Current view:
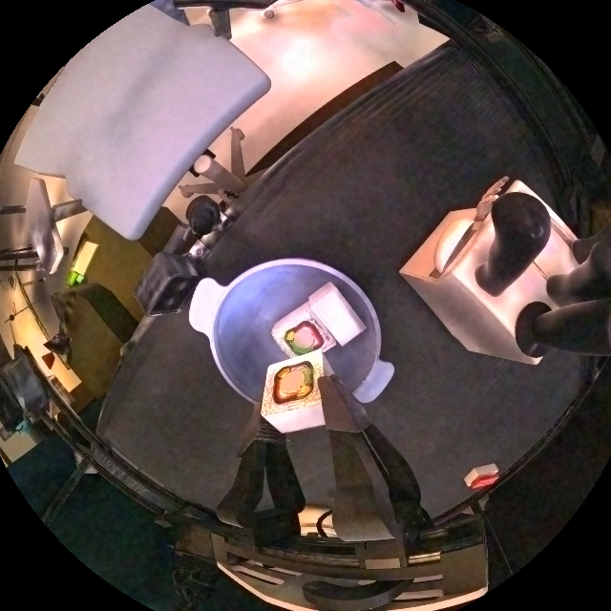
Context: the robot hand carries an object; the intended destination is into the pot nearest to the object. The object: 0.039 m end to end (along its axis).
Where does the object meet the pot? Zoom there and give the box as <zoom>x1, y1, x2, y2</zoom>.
<zoom>80, 210, 430, 560</zoom>
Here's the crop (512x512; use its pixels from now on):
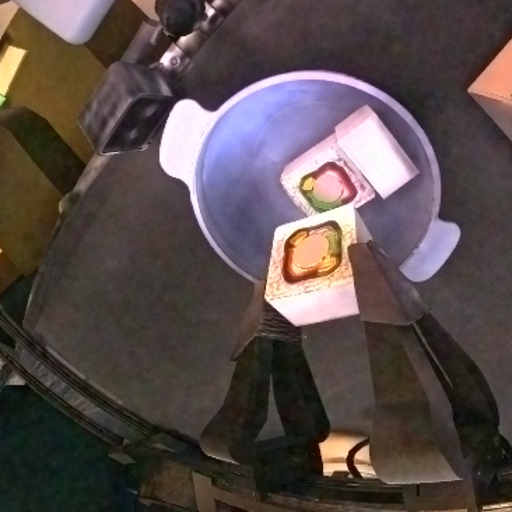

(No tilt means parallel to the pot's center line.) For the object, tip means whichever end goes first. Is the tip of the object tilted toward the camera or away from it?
toward

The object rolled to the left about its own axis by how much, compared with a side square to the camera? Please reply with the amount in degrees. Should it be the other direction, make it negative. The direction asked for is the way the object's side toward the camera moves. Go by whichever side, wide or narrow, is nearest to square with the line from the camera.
25.9

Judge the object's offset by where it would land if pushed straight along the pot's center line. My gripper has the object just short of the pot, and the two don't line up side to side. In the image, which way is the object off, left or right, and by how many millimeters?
Right, 6.0 mm

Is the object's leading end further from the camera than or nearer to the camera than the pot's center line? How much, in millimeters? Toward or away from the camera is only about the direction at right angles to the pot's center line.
7.8 mm further

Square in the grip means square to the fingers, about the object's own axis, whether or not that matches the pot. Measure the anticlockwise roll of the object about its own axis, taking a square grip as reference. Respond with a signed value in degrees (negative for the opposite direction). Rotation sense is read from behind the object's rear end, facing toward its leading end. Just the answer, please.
-13.8

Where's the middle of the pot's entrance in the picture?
(313, 204)

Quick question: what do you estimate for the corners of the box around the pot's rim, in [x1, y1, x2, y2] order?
[196, 79, 432, 295]

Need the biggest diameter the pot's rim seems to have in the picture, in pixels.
238

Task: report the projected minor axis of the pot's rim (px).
214

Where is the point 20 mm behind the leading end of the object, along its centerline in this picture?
(323, 267)

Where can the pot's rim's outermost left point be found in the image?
(194, 191)

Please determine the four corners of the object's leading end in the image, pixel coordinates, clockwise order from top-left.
(275, 227), (353, 202), (371, 234), (299, 255)

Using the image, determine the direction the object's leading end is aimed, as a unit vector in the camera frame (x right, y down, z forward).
[0.00, -0.52, 0.85]

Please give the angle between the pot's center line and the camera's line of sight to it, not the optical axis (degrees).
27.7

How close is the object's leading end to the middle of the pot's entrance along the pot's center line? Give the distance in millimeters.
10.4 mm

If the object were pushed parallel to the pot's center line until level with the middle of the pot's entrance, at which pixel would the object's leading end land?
(324, 219)

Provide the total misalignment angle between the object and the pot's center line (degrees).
14.8
